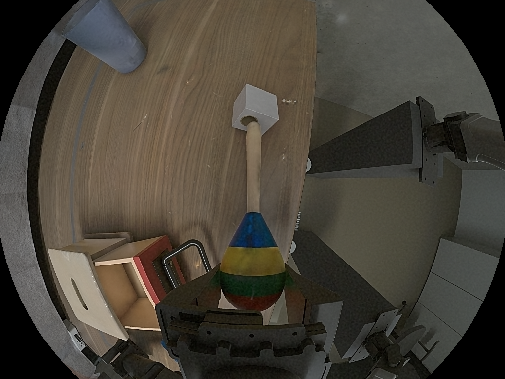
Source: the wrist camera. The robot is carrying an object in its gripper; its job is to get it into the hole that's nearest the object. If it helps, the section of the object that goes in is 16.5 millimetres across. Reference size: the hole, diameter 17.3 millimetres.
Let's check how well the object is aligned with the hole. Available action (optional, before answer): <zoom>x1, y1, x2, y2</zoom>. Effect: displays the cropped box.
<zoom>200, 80, 300, 180</zoom>
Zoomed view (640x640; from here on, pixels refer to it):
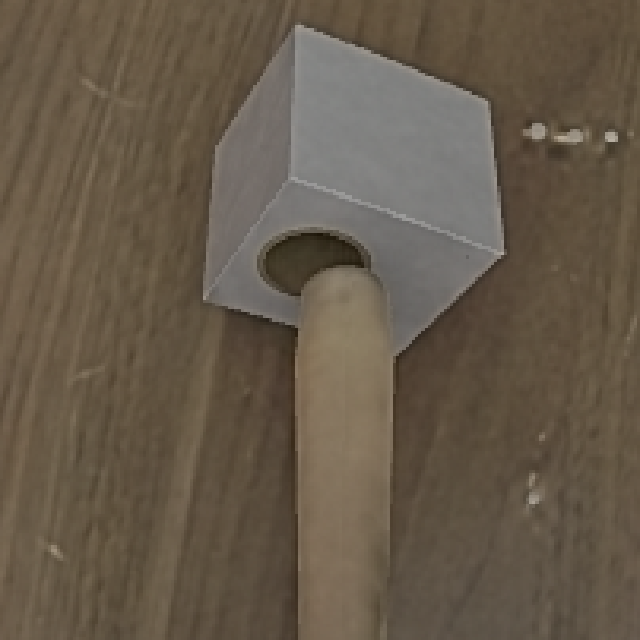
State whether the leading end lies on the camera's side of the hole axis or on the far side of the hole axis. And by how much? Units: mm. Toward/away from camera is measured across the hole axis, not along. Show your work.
Leading end at [345, 283], hole at [313, 264]
Gap along the axis ≈ 1.5 mm
Pushed straight in, it lands at [345, 277]
Its miss has a component of 12.0 px away from the camera
Scale that way ≈ 3.48 px/mm
Offset = 12.0 / 3.48 = 3.4 mm
So: Far side, 3.4 mm
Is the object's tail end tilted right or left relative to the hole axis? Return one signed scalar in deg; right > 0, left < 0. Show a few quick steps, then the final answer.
Leading end at [345, 283]
50 mm back along its center line: [343, 537]
If it were straight, that would be at [345, 535]
The difference has a component of 1.9 px left
At about 6.41 px/mm, that's 1.9 / 6.41 = 0.3 mm
Its tail end leans asin(0.3 / 50) = 0° that way
So: 0
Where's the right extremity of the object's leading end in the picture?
[384, 284]
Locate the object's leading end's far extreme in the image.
[344, 306]
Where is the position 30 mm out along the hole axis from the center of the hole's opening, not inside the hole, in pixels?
[311, 407]
